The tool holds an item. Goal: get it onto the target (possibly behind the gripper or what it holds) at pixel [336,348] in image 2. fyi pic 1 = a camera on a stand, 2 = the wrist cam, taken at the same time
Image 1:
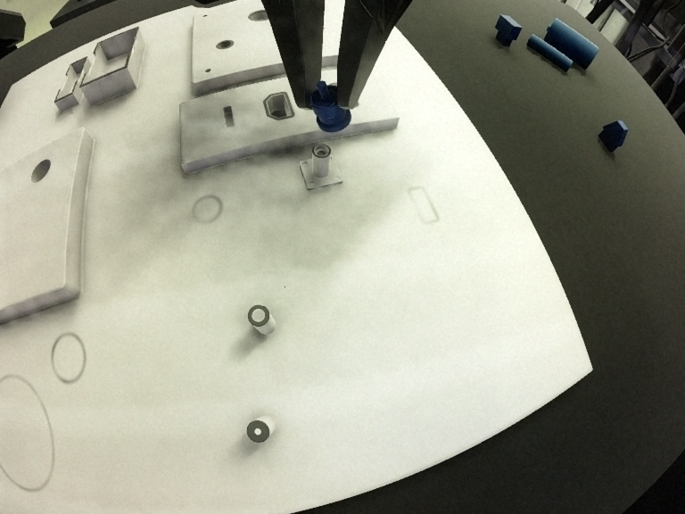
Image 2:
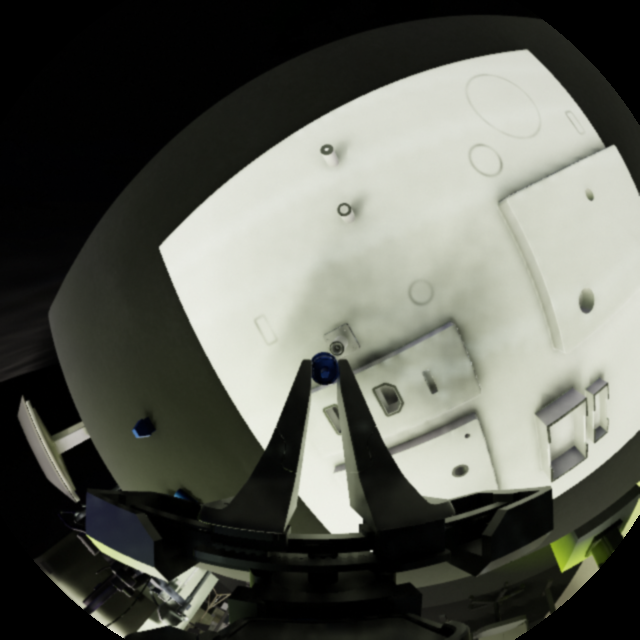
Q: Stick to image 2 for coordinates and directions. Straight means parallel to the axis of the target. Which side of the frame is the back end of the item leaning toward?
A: Right
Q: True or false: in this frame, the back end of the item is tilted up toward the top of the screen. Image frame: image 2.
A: True
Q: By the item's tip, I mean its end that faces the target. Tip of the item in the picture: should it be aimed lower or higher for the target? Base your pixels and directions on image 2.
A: higher
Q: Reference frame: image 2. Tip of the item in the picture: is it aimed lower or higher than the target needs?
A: lower
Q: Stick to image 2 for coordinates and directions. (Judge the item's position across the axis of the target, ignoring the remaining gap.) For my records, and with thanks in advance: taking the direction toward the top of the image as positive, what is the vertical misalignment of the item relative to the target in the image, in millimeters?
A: -5 mm
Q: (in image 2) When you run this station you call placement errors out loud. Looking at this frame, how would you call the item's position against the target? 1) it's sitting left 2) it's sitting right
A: 1
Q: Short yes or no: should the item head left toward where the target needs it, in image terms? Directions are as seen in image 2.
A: No
